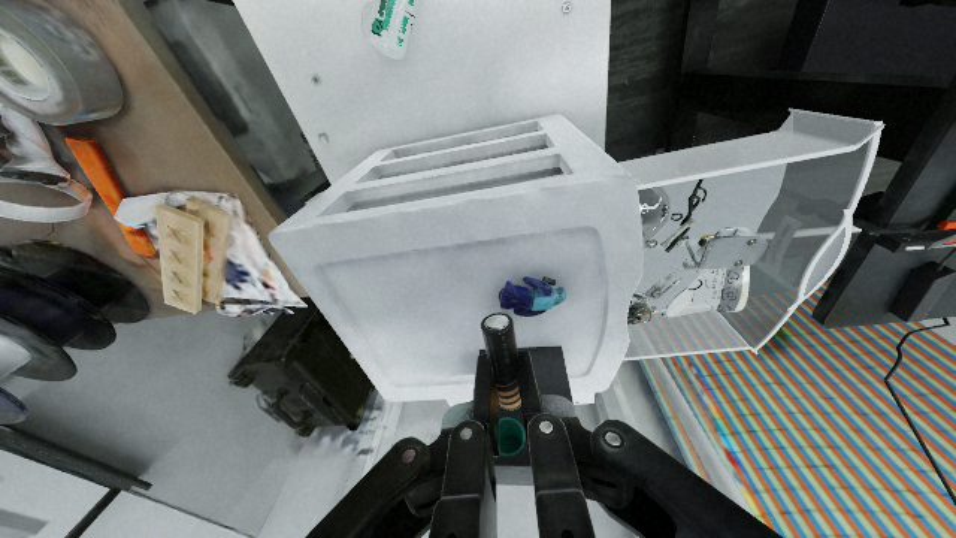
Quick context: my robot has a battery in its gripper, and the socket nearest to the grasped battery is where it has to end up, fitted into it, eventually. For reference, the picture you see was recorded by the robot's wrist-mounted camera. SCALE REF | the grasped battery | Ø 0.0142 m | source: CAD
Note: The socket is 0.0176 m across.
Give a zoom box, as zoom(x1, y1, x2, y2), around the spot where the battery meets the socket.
zoom(420, 330, 600, 510)
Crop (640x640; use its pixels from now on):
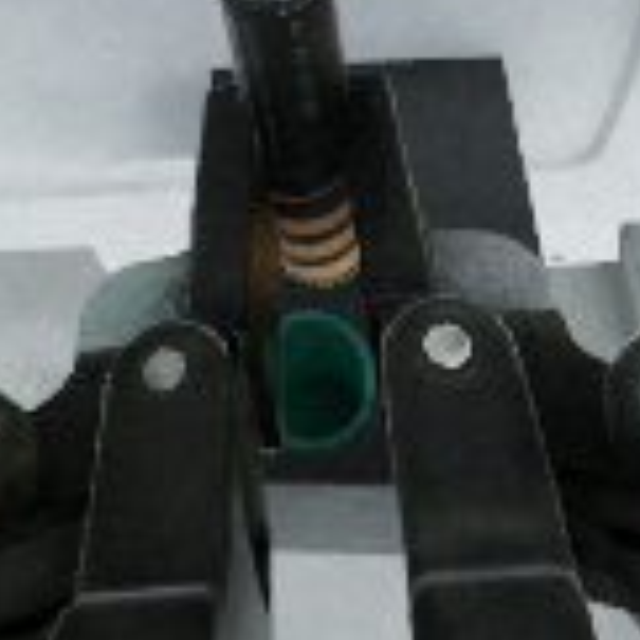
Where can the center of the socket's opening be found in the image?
(309, 377)
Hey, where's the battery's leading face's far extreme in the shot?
(316, 209)
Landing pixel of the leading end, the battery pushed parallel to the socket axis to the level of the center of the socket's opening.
(341, 342)
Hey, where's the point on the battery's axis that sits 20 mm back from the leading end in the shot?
(305, 149)
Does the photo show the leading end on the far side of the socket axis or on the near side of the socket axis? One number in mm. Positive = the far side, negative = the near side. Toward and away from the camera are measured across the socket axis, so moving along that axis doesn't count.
4.1
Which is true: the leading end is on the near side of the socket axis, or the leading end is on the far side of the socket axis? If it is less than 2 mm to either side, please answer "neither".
Far side
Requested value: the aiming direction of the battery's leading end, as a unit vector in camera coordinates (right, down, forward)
[0.18, 0.87, 0.46]
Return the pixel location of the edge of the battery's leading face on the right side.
(370, 239)
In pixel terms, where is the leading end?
(324, 248)
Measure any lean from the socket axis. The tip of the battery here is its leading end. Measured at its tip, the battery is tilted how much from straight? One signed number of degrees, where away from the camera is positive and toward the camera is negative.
-8°
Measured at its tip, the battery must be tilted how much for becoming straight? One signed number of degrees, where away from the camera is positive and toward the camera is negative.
+8°
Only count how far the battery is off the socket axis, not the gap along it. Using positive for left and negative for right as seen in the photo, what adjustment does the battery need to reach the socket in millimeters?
+5.9 mm
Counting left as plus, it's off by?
-5.9 mm
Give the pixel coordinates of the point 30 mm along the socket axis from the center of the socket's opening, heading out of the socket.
(288, 279)
